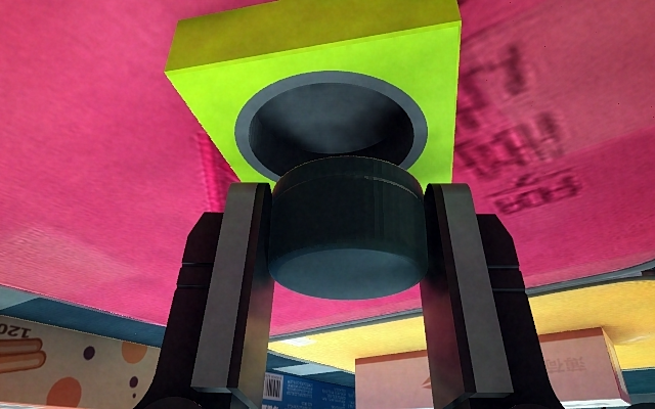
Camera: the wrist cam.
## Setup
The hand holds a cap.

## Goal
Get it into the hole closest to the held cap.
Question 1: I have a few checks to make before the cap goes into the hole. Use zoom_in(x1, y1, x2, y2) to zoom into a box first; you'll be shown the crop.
zoom_in(220, 10, 540, 330)
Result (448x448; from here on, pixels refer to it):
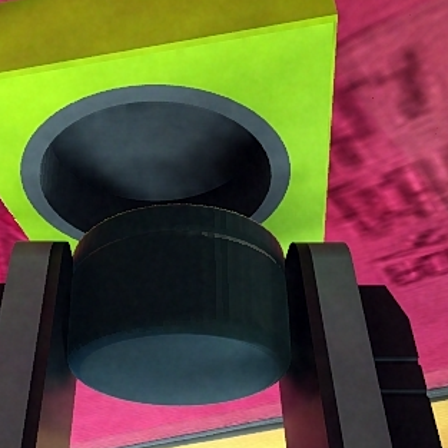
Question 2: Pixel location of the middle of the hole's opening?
(155, 186)
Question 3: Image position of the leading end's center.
(177, 264)
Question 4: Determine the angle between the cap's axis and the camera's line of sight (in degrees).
59
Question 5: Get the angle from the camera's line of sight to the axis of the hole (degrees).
52
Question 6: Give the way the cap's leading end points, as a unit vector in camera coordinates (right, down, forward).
[0.02, -0.86, 0.50]
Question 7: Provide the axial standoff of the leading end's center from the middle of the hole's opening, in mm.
11.5
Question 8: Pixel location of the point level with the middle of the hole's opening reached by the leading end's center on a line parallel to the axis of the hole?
(176, 203)
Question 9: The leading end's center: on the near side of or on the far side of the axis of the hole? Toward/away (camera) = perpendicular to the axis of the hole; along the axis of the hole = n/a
far side
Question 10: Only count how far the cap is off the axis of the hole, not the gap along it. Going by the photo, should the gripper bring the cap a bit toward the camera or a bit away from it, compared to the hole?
A bit toward the camera, 4.4 mm.
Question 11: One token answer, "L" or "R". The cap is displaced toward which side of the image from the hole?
R
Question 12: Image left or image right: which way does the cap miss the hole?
Image right
